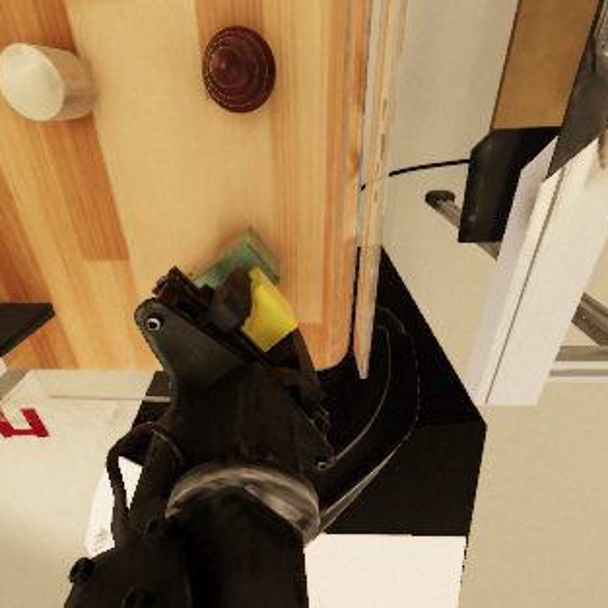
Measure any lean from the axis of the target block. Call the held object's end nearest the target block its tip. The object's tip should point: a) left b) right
b
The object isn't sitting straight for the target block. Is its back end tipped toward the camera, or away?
Toward
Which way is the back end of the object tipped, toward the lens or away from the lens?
Toward the lens
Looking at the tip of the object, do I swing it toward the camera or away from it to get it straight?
Toward
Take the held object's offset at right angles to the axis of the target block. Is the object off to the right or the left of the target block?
It's off to the right.
